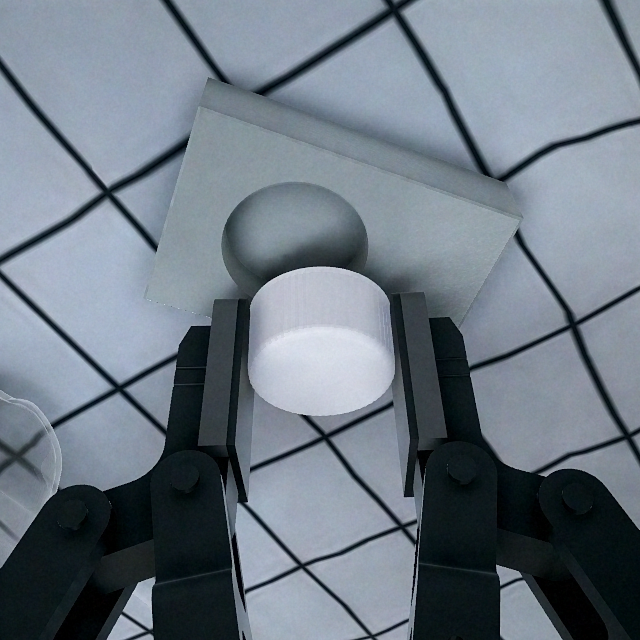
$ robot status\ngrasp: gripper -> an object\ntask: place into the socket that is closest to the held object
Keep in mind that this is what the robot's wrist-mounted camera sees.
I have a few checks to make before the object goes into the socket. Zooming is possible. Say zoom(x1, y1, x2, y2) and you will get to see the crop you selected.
zoom(100, 60, 490, 450)
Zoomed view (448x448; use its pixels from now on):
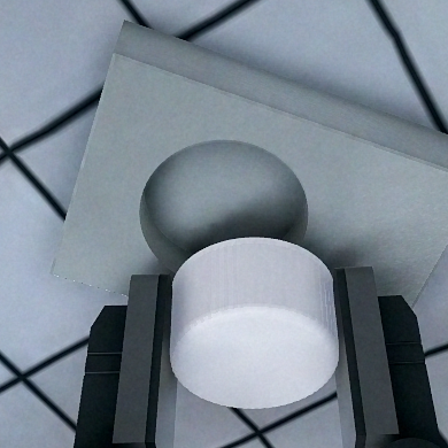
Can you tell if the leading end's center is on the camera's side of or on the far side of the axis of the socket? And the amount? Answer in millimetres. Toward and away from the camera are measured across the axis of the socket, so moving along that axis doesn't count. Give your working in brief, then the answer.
Leading end at (253, 293), socket at (224, 217)
Gap along the axis ≈ 7.3 mm
Pushed straight in, it lands at (252, 272)
Its miss has a component of 55.4 px away from the camera
Scale that way ≈ 4.36 px/mm
Offset = 55.4 / 4.36 = 12.7 mm
=> 12.7 mm to the far side
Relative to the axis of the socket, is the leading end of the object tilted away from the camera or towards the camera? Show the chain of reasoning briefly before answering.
If it were straight, the object would be seen about 35° from end-on
It's seen about 49° from end-on
Its back end leans 49 - 35 = 14° away from the camera, so its leading end points towards the camera
=> Towards
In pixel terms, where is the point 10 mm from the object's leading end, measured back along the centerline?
(253, 334)
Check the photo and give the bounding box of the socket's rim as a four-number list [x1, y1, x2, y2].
[139, 140, 307, 286]
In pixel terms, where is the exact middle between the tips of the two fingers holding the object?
(253, 326)
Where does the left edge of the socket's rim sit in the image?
(139, 217)
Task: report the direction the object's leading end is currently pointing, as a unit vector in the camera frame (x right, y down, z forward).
[-0.02, -0.76, 0.65]
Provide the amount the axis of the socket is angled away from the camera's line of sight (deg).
30
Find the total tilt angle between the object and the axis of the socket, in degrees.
14
